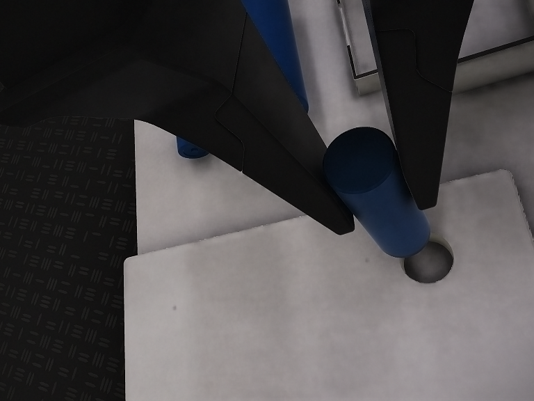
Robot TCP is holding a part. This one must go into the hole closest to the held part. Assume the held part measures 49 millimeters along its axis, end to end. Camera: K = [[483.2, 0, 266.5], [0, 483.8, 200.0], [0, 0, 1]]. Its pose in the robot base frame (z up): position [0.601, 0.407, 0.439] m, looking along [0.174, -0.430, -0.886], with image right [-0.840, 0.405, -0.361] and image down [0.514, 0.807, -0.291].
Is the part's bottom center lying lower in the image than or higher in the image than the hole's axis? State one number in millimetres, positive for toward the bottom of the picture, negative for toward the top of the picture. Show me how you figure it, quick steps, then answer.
Bottom at (402, 232), hole at (425, 257)
Gap along the axis ≈ 20.8 mm
Pushed straight in, it lands at (409, 246)
Its miss has a component of 11.7 px toward the top of the picture
Scale that way ≈ 2.99 px/mm
Offset = 11.7 / 2.99 = 3.9 mm
Final answer: -3.9
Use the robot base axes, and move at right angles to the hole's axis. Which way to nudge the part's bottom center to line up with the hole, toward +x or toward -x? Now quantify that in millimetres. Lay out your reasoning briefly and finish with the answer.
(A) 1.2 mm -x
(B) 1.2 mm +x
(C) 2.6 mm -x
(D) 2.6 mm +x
Move to the right ≈ 4.8 mm, along [-0.90, 0.43, 0.00]
Move toward the bottom of the picture ≈ 3.9 mm, along [0.43, 0.90, 0.00]
x: 4.8 × -0.9 + 3.9 × 0.43 = -2.6 mm
Final answer: C
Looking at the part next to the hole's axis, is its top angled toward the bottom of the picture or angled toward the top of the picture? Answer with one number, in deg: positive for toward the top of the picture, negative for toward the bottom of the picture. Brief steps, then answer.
Bottom at (402, 232)
30 mm back along its center line: (378, 193)
If it were straight, that would be at (388, 203)
The difference has a component of 11.5 px toward the top of the picture
At about 3.93 px/mm, that's 11.5 / 3.93 = 2.9 mm
Its top leans asin(2.9 / 30) = 6° that way, so its bottom points toward the bottom of the picture
Final answer: +6
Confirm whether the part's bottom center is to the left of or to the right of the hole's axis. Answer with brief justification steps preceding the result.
Bottom at (402, 232), hole at (425, 257)
Gap along the axis ≈ 20.8 mm
Pushed straight in, it lands at (409, 246)
Its miss has a component of 15.2 px to the left
Scale that way ≈ 3.15 px/mm
Offset = 15.2 / 3.15 = 4.8 mm
Final answer: Left
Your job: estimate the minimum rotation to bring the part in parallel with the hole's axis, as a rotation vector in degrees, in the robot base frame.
[-7, -1, 0]
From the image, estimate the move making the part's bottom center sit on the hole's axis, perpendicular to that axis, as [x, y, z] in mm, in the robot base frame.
[-2.6, 5.6, 0.0]
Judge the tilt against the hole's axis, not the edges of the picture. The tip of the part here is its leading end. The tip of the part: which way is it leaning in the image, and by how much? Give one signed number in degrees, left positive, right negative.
-4°
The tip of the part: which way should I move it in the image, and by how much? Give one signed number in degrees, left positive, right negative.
4°
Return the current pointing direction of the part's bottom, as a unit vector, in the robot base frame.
[-0.02, 0.12, -0.99]
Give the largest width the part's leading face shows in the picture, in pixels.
55
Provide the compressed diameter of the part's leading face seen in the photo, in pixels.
51
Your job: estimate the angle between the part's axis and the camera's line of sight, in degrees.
22
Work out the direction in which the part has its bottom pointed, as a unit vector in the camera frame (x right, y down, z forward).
[0.43, 0.37, 0.82]
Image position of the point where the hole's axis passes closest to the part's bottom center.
(420, 243)
